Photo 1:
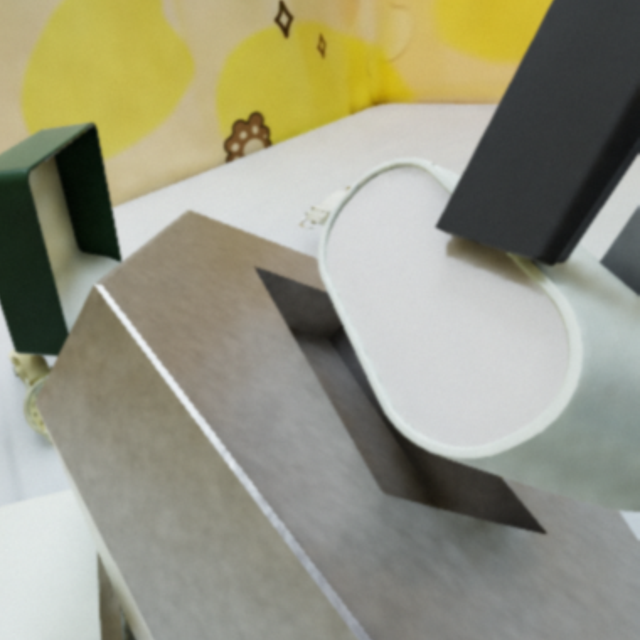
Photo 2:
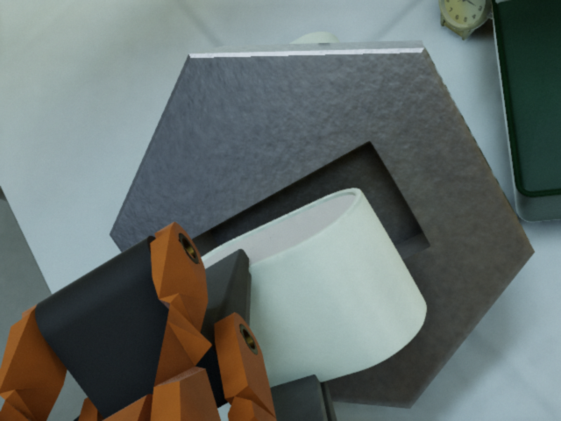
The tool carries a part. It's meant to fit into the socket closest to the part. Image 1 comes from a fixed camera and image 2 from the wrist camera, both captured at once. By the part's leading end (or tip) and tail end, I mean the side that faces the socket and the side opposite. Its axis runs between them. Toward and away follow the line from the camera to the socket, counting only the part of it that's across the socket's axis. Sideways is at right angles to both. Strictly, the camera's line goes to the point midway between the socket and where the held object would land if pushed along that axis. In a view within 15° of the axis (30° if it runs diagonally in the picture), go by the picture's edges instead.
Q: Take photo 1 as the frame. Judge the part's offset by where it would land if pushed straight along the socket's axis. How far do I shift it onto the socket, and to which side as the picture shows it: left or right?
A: 5 mm to the left

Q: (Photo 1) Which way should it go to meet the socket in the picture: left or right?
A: Left

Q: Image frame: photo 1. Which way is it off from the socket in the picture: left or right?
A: Right

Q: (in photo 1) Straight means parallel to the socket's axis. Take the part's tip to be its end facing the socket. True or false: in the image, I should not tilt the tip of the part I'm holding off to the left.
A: True

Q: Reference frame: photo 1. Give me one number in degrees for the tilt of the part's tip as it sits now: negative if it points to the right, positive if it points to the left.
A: +8°

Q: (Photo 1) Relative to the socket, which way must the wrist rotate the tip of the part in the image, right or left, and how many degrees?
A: Right, 8 degrees

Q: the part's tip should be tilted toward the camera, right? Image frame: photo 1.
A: yes

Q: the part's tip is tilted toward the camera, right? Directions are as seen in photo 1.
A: no
